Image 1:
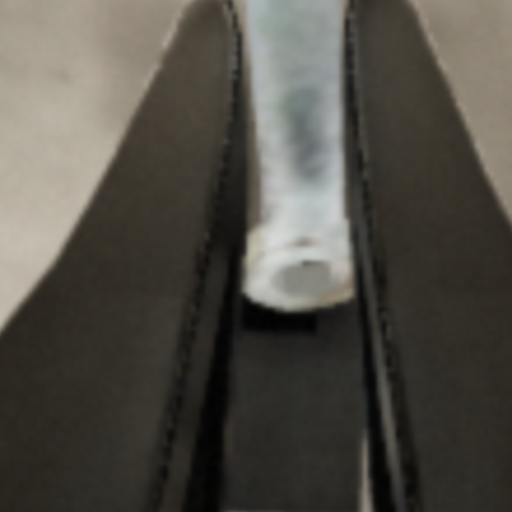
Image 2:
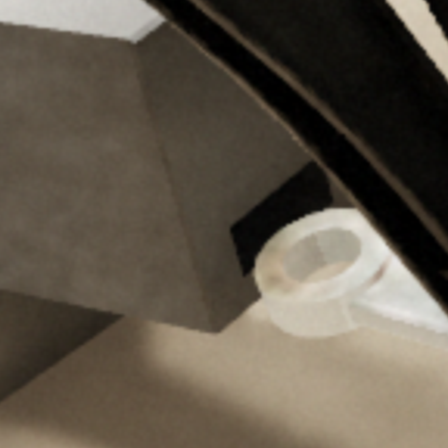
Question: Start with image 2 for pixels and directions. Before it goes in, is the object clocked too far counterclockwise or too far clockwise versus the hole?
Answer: counterclockwise
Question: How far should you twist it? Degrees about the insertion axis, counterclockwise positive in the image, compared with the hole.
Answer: -9
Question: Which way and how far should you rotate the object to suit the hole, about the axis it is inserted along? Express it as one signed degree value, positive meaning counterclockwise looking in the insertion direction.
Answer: -9°
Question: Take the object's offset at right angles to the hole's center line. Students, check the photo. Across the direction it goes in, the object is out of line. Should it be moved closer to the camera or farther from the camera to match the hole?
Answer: Farther
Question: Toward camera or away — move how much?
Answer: 4.4 mm away from the camera.
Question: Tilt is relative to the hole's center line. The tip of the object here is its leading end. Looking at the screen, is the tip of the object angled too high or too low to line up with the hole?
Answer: Too high
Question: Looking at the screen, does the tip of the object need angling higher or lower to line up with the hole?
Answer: Lower
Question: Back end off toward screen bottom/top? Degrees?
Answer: Toward screen bottom, 4°
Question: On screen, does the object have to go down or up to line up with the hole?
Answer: Up
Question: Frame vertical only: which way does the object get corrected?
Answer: Toward the top
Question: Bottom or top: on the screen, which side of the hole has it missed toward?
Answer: bottom
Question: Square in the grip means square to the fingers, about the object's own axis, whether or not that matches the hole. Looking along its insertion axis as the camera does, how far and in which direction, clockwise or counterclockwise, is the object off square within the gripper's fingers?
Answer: It's 8° counterclockwise off square in the fingers.
